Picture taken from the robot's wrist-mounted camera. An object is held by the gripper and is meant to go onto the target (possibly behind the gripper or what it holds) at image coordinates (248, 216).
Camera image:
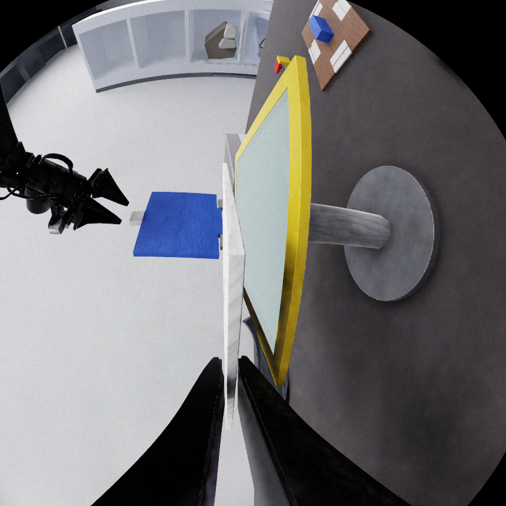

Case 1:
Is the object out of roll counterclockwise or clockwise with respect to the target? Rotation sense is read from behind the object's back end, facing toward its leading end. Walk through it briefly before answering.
Across its leading end, its midline runs from [228, 333] to [230, 178]
Matched to the target, that would run from [228, 349] to [229, 177]
So it's rolled about 18° clockwise
=> clockwise
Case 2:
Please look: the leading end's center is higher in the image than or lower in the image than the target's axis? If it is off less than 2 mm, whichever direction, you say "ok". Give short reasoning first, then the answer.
Leading end at [229, 273], target at [248, 216]
Gap along the axis ≈ 10.9 mm
Pushed straight on, it lands at [248, 273]
Its miss has a component of 56.5 px toward the bottom of the picture
Scale that way ≈ 1.78 px/mm
Offset = 56.5 / 1.78 = 31.7 mm
=> lower
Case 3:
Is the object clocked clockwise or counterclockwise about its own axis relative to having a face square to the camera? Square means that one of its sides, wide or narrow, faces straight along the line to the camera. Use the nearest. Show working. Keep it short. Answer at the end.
Across its leading end, its midline runs from [228, 333] to [230, 178]
Square to the camera, that would run from [229, 361] to [228, 185]
So it's rolled about 35° clockwise
=> clockwise
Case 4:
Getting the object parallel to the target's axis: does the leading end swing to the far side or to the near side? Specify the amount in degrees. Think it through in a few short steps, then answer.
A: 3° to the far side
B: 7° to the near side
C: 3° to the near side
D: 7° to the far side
If it were straight, the object would be seen about 85° from end-on
It's seen about 88° from end-on
Its back end leans 88 - 85 = 3° to the far side, so its leading end points to the near side
=> A
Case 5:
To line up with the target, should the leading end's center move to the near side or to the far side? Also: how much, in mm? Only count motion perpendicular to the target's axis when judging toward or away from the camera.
Unclear from this view: somewhere between 4.0 mm to the near side and 7.0 mm to the far side. A closer look or another angle would help.
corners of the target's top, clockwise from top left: [295, 53], [275, 388], [233, 271], [235, 154]
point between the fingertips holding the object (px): [231, 360]
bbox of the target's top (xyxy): [233, 53, 295, 388]
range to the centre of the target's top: 12.4 cm
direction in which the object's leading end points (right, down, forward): [1.00, -0.01, 0.02]
